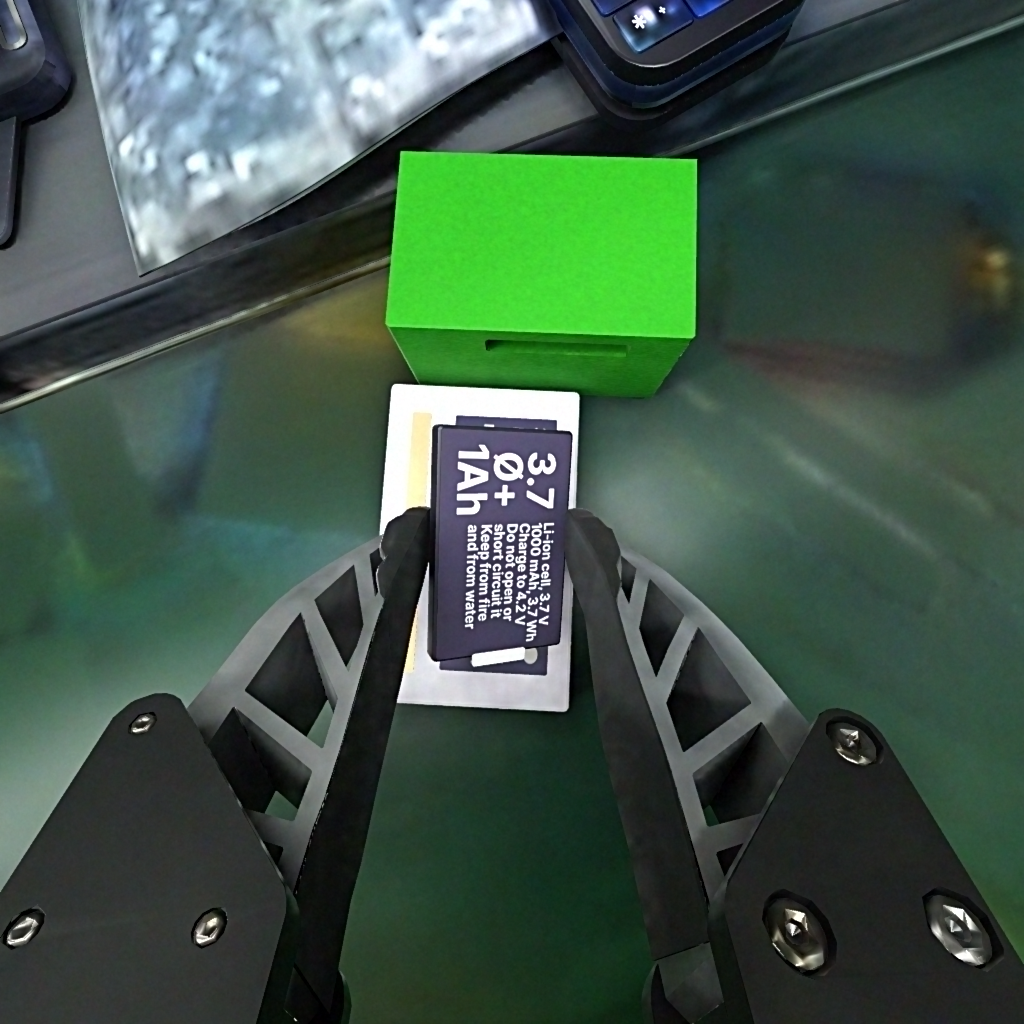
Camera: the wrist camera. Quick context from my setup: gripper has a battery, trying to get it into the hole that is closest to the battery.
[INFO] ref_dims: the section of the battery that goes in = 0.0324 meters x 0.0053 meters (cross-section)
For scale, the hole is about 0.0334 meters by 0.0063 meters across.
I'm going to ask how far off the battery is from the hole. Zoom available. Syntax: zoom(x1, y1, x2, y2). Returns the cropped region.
zoom(110, 140, 740, 770)
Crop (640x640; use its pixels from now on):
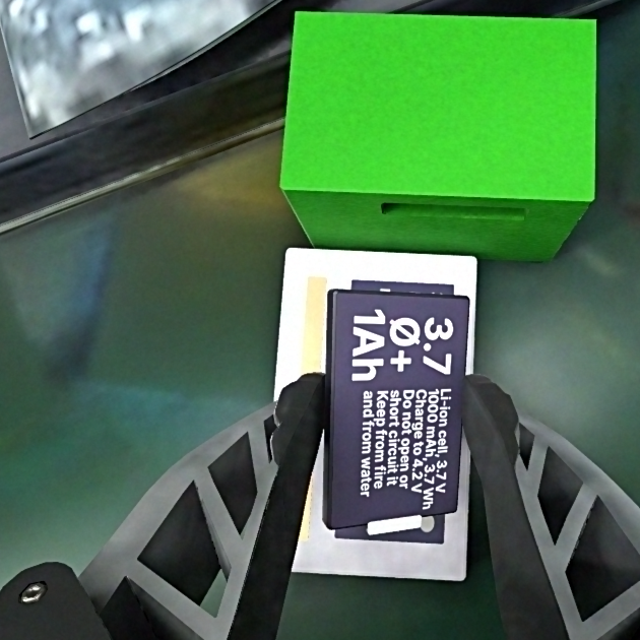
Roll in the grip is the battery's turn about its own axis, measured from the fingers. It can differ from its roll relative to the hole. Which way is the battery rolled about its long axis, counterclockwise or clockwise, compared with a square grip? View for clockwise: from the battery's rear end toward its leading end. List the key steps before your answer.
Across its leading end, its midline runs from (329, 288) to (466, 295)
Square in the fingers, that would run from (327, 288) to (476, 295)
So it's rolled about 23° clockwise
Answer: clockwise
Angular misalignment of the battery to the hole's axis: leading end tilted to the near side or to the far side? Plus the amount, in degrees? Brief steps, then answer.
If it were straight, the battery would be seen about 74° from end-on
It's seen about 89° from end-on
Its rear end leans 89 - 74 = 15° to the far side, so its leading end points to the near side
Answer: 15° to the near side
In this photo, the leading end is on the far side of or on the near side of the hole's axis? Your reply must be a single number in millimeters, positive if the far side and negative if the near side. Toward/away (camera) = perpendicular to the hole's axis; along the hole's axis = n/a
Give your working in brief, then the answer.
Leading end at (402, 292), hole at (454, 211)
Gap along the axis ≈ 20.6 mm
Pushed straight in, it lands at (407, 202)
Its miss has a component of 7.5 px to the near side
Scale that way ≈ 1.99 px/mm
Offset = 7.5 / 1.99 = 3.8 mm
Answer: -3.8
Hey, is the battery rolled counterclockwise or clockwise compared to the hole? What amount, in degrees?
26° clockwise
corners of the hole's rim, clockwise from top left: (380, 202), (530, 208), (524, 220), (382, 214)
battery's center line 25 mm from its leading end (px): (397, 404)
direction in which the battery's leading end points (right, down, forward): [0.04, -0.99, -0.15]
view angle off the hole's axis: 65°
